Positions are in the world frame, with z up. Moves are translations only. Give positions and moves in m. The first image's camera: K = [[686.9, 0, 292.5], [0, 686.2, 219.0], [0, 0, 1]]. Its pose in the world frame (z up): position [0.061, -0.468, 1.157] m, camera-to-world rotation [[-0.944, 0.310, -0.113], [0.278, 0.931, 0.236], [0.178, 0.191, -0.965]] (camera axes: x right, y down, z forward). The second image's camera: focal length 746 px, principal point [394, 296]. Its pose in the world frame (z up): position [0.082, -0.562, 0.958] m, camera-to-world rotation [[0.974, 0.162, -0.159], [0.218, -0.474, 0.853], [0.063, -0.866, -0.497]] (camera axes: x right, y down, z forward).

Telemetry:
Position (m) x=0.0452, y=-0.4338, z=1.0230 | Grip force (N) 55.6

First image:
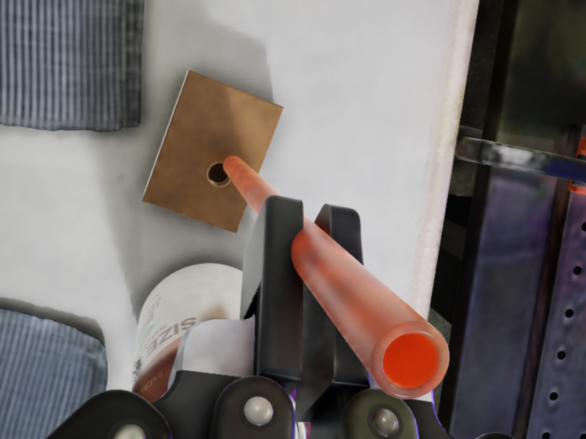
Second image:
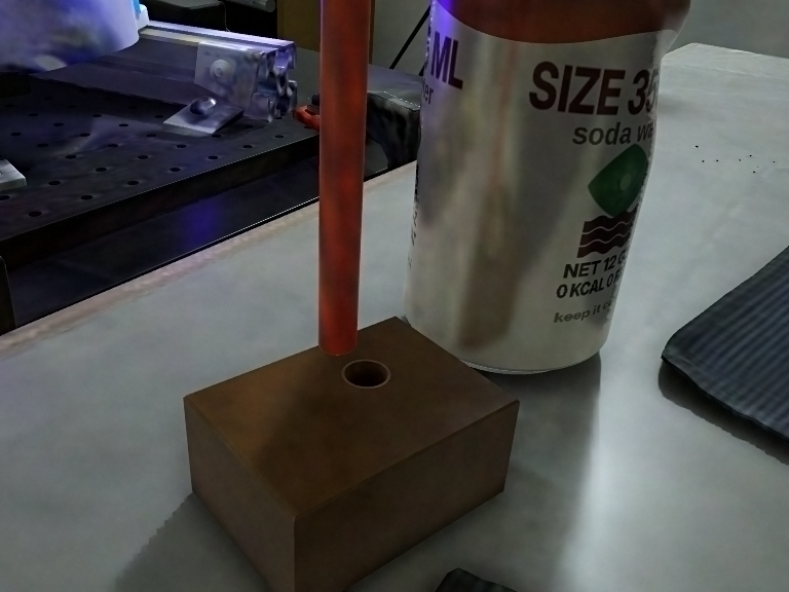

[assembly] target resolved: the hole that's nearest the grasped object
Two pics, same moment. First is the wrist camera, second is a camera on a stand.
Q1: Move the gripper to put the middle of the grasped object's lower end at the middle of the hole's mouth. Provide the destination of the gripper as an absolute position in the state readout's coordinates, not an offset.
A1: x=0.0514, y=-0.4306, z=1.0142
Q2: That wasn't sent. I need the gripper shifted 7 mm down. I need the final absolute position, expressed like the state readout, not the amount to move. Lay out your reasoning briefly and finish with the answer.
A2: Now at x=0.0452, y=-0.4338, z=1.0230
Move by x=0.0000, y=0.0000, z=-0.0070
x: 0.0452 + 0.0000 = 0.0452
y: -0.4338 + 0.0000 = -0.4338
z: 1.0230 - 0.0070 = 1.0160
=> x=0.0452, y=-0.4338, z=1.0160
